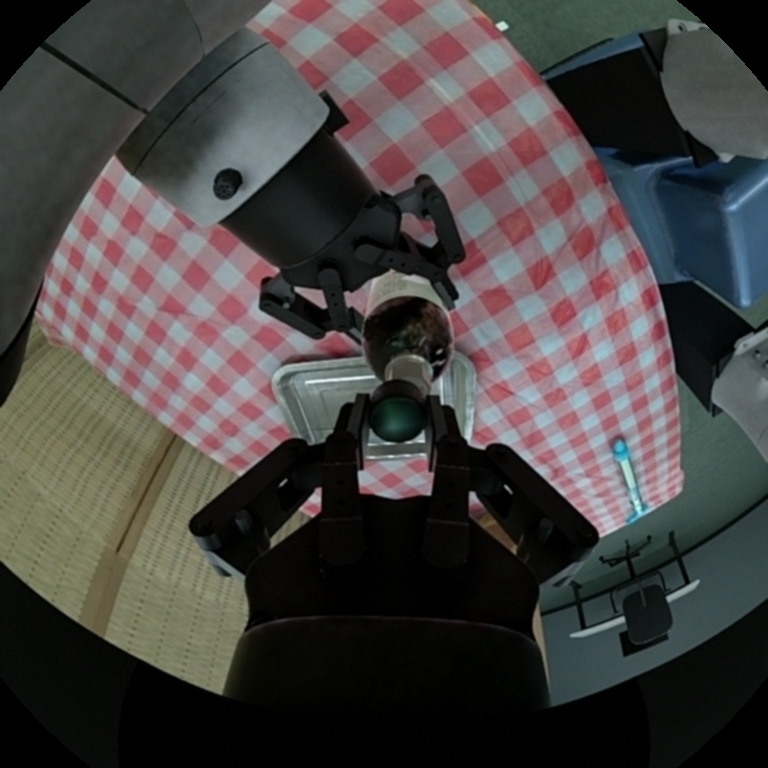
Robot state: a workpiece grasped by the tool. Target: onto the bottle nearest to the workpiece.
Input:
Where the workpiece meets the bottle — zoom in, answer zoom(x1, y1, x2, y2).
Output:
zoom(350, 350, 460, 460)
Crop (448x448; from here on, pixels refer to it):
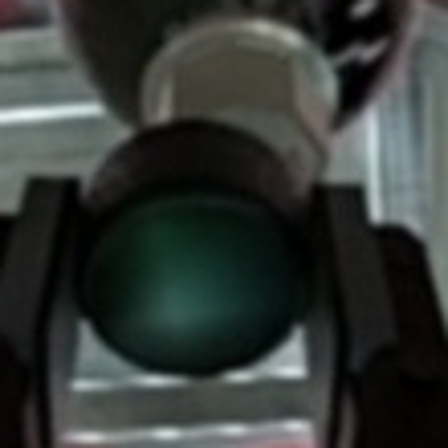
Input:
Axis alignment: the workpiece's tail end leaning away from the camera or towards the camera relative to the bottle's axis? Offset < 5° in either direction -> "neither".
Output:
towards
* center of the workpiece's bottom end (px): (195, 217)
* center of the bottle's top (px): (242, 168)
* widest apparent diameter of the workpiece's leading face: 225 px
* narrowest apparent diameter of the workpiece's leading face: 193 px
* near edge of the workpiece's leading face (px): (193, 116)
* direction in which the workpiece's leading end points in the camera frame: [0.05, -0.46, 0.89]
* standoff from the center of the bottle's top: 0.0105 m
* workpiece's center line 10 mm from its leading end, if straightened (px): (194, 270)
